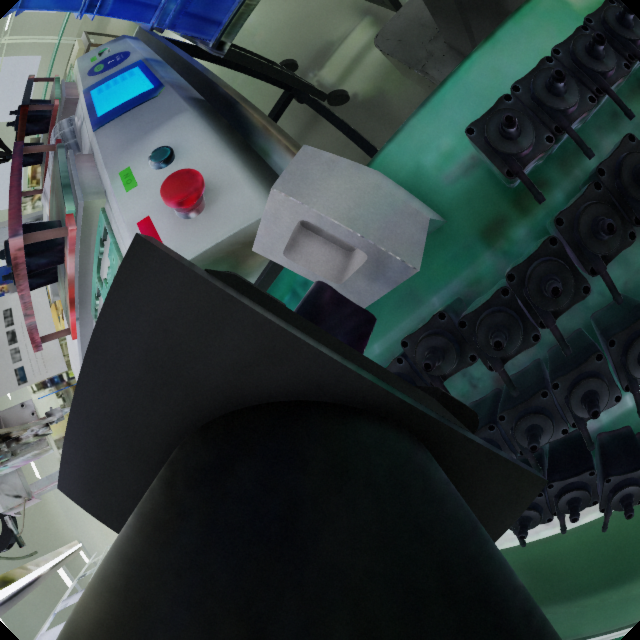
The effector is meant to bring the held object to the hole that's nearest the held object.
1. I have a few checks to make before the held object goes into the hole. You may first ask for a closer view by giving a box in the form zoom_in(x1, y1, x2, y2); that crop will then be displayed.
zoom_in(250, 180, 500, 430)
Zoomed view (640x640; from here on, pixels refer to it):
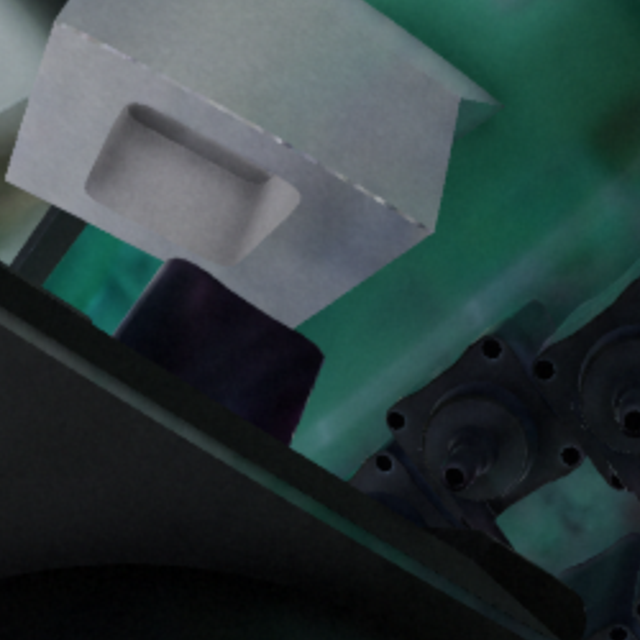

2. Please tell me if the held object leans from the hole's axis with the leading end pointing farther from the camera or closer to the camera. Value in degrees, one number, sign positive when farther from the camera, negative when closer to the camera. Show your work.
Leading end at (222, 333)
10 mm back along its center line: (201, 370)
If it were straight, that would be at (206, 373)
The difference has a component of 0.3 px closer to the camera
At about 1.9 px/mm, that's 0.3 / 1.9 = 0.2 mm
Its tail end leans asin(0.2 / 10) = 1° that way, so its leading end points farther from the camera
So: 1

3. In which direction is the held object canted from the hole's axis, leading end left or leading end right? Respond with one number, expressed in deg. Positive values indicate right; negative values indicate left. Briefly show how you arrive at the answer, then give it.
Leading end at (222, 333)
10 mm back along its center line: (201, 370)
If it were straight, that would be at (206, 373)
The difference has a component of 6.4 px left
At about 4.77 px/mm, that's 6.4 / 4.77 = 1.3 mm
Its tail end leans asin(1.3 / 10) = 7° that way, so its leading end points right
So: 7

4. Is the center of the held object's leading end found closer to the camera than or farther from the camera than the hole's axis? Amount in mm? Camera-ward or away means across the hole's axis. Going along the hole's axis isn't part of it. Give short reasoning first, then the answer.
Leading end at (222, 333), hole at (184, 193)
Gap along the axis ≈ 29.9 mm
Pushed straight in, it lands at (262, 225)
Its miss has a component of 0.9 px farther from the camera
Scale that way ≈ 2.44 px/mm
Offset = 0.9 / 2.44 = 0.4 mm
So: farther, 0.4 mm

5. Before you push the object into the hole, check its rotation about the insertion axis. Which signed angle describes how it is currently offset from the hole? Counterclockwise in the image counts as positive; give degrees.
+3°

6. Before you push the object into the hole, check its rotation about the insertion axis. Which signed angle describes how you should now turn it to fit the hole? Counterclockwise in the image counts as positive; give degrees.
-3°

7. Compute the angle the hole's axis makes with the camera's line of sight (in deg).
55 degrees

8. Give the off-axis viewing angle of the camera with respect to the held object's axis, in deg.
63 degrees

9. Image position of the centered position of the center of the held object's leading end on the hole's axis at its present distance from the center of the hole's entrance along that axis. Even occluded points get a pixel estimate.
(137, 298)
